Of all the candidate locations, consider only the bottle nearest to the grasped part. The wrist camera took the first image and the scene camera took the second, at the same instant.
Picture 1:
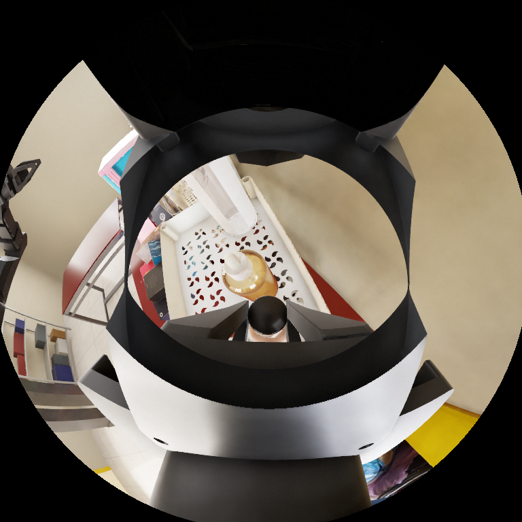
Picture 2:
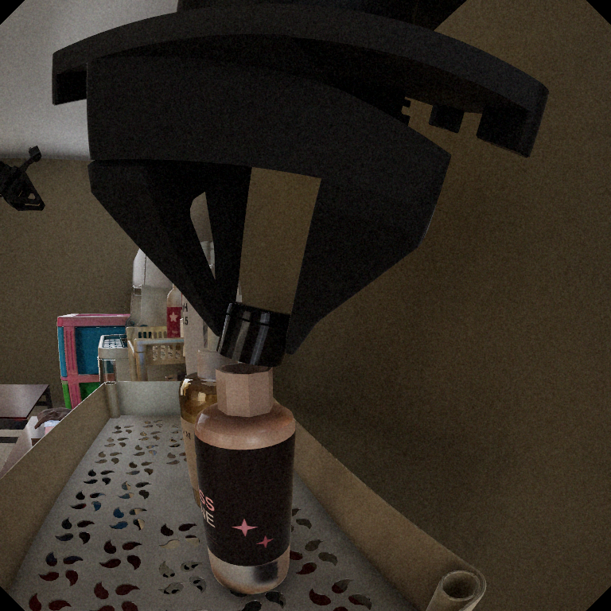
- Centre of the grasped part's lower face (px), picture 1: [266, 318]
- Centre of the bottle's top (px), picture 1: [265, 324]
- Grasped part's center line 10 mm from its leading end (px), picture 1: [266, 317]
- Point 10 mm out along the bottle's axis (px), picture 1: [262, 323]
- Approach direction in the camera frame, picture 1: [0.25, 0.39, 0.88]
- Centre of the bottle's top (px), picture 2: [244, 367]
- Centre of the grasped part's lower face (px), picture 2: [249, 356]
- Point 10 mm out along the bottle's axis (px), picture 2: [243, 341]
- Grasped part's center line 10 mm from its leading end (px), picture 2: [254, 331]
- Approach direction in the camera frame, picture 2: [0.00, 1.00, 0.00]
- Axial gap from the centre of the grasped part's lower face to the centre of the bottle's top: 4 mm
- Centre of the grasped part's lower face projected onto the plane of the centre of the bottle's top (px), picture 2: [249, 365]
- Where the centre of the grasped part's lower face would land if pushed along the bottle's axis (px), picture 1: [267, 319]
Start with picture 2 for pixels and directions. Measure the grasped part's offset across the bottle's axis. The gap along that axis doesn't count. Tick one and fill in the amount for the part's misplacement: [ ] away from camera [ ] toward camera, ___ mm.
Away from camera, 3 mm
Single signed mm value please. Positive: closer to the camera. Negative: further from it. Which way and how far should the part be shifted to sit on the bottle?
3
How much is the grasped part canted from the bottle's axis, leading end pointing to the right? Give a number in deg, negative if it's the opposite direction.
-12
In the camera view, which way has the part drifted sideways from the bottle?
To the right
